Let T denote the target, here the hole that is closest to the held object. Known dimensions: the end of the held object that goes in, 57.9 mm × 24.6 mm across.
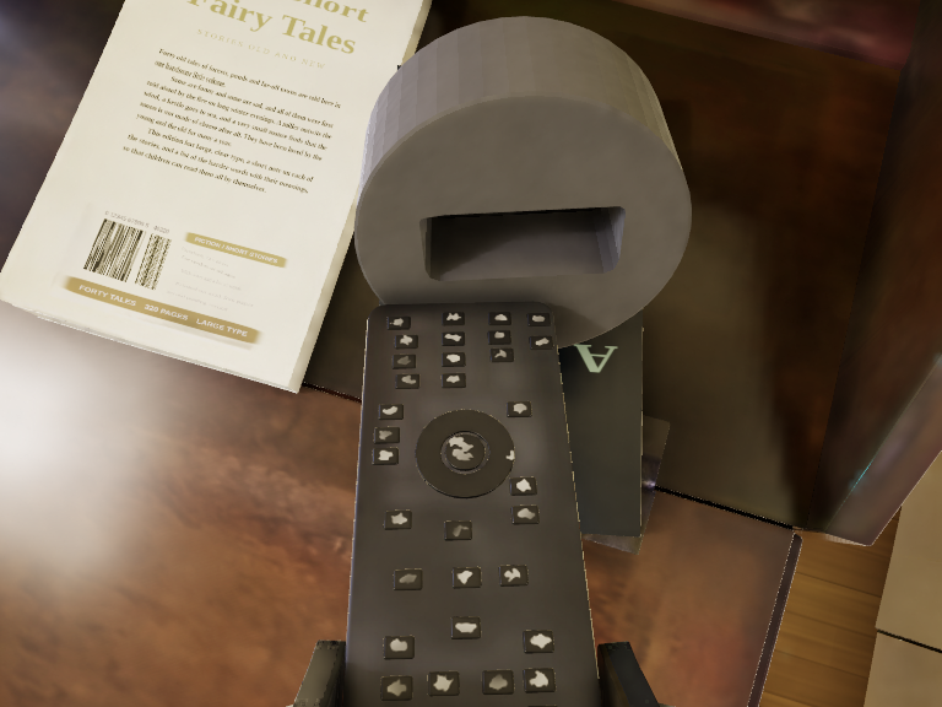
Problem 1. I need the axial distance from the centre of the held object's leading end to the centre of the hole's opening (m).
0.0014 m

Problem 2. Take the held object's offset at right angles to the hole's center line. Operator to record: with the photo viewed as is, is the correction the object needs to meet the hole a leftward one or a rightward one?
Rightward

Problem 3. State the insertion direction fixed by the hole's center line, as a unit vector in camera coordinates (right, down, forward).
[-0.02, -0.75, 0.66]

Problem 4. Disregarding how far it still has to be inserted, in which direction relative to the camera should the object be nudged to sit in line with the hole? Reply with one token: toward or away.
toward

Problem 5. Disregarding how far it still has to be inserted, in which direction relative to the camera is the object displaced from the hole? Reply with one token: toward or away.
away

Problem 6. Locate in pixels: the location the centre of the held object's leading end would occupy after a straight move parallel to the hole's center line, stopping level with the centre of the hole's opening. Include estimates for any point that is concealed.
(460, 320)

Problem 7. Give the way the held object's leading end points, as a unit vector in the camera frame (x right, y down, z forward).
[-0.03, -0.80, 0.60]

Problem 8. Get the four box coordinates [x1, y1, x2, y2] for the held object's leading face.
[374, 299, 545, 346]

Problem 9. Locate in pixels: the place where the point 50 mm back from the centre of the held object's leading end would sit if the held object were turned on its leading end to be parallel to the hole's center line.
(462, 453)

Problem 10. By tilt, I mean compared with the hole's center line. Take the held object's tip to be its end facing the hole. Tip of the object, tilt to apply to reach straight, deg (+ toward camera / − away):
-4°

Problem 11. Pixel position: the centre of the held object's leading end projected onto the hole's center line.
(522, 248)

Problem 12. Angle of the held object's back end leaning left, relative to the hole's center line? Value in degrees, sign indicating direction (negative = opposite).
0

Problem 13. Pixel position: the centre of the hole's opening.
(522, 245)

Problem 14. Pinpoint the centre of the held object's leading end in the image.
(460, 323)

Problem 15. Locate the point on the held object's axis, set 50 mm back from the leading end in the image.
(464, 460)

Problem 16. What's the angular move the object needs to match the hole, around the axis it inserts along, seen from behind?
3 degrees counterclockwise
